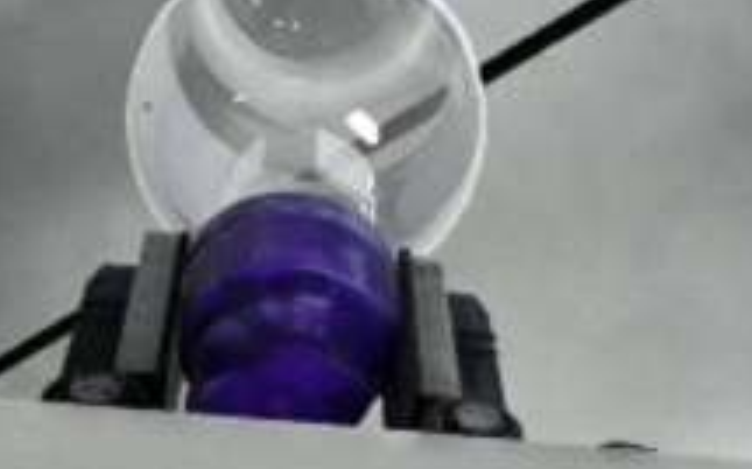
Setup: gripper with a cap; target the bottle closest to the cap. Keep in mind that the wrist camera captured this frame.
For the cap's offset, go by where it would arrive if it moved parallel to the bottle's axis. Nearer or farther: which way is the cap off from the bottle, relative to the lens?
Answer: Nearer
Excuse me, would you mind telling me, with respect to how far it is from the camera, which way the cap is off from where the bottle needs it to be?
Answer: Too near the camera
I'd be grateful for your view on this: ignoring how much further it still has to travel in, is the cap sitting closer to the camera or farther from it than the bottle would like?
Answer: closer
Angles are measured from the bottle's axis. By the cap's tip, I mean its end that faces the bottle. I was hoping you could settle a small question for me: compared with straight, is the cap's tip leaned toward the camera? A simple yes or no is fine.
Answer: Yes
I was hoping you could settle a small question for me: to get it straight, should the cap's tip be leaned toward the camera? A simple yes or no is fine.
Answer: No
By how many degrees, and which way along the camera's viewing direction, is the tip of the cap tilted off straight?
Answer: 12° toward the camera
